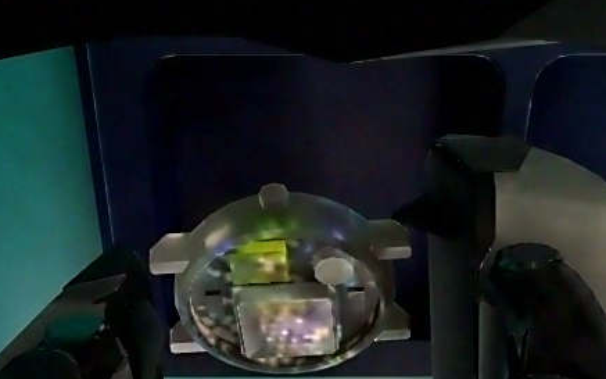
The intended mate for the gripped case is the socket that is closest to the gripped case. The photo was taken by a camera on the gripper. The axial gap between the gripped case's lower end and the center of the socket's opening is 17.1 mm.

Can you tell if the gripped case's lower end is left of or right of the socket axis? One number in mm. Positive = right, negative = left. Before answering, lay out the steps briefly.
Leading end at [284, 266], socket at [321, 211]
Gap along the axis ≈ 17.1 mm
Pushed straight in, it lands at [284, 211]
Its miss has a component of 36.7 px left
Scale that way ≈ 5.33 px/mm
Offset = 36.7 / 5.33 = 6.9 mm
Answer: -6.9
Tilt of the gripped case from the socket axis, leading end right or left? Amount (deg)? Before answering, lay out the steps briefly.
Leading end at [284, 266]
10 mm back along its center line: [285, 308]
If it were straight, that would be at [284, 302]
The difference has a component of 0.4 px right
At about 6.01 px/mm, that's 0.4 / 6.01 = 0.1 mm
Its rear end leans asin(0.1 / 10) = 1° that way, so its leading end points left
Answer: left, 1°
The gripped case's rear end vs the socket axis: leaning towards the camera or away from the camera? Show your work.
Leading end at [284, 266]
10 mm back along its center line: [285, 308]
If it were straight, that would be at [284, 302]
The difference has a component of 6.8 px away from the camera
At about 4.68 px/mm, that's 6.8 / 4.68 = 1.5 mm
Its rear end leans asin(1.5 / 10) = 9° that way, so its leading end points towards the camera
Answer: away
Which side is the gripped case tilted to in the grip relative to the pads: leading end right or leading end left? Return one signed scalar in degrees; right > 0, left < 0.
3
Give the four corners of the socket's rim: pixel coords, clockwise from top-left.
[141, 55], [508, 55], [468, 339], [169, 339]
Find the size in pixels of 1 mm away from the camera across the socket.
4.5
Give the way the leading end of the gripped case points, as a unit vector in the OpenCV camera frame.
[-0.01, -0.72, 0.69]
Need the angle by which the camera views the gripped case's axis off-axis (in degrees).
45°
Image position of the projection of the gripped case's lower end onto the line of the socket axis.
[324, 266]
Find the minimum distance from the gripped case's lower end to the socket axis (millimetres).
6.9 mm
